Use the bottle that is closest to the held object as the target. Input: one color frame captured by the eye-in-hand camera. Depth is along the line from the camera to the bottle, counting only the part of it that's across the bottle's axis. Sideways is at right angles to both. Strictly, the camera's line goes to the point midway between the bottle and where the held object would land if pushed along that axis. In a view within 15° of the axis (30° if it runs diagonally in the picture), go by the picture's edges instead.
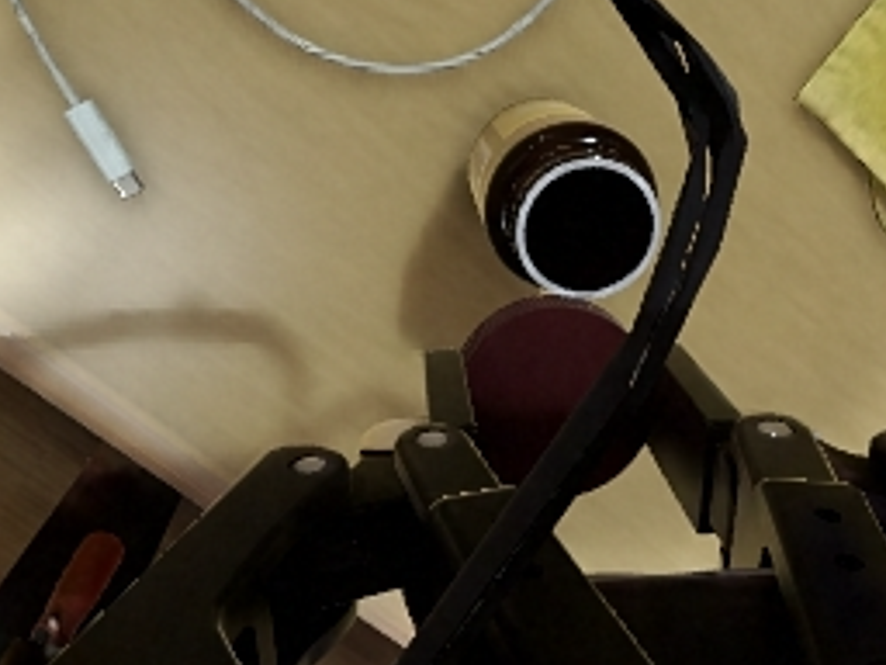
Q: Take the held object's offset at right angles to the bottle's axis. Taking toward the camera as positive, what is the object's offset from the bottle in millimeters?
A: -15.0 mm
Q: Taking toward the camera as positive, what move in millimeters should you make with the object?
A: 15.0 mm
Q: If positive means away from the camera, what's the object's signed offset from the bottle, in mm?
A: +15.0 mm
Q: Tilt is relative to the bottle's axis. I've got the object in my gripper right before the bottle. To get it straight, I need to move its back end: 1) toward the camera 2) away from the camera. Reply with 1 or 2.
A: 2
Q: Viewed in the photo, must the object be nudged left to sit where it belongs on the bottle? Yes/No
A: No
